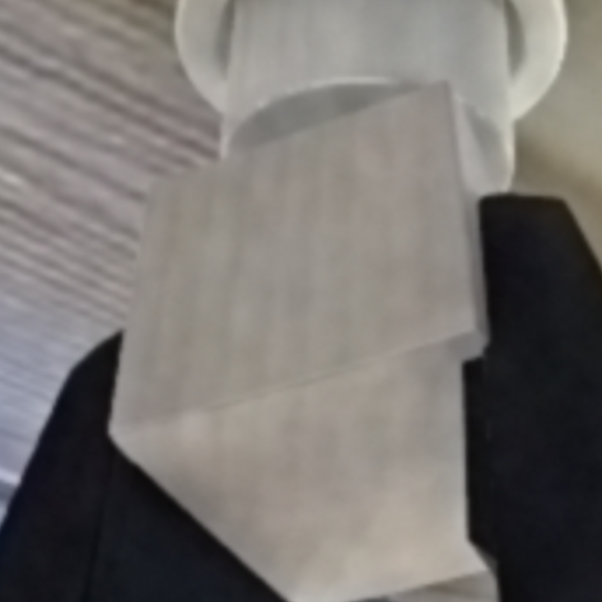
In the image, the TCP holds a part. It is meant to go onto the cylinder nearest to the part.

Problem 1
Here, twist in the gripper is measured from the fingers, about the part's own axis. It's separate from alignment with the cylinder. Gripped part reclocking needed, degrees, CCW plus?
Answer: +5°

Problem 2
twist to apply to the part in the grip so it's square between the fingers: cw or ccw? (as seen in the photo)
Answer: ccw

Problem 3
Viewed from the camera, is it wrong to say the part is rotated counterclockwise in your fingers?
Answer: Yes

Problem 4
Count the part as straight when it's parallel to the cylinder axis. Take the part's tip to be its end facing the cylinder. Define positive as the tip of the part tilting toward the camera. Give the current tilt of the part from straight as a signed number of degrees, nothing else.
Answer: -15

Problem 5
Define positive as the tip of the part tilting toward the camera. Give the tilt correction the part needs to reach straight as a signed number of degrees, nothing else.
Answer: 15

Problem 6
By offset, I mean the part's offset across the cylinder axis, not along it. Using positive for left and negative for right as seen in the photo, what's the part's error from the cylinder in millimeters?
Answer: +1 mm

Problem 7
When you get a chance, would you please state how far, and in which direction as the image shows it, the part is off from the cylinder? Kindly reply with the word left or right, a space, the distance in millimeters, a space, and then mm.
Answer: left 1 mm

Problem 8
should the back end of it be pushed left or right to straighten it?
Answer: left
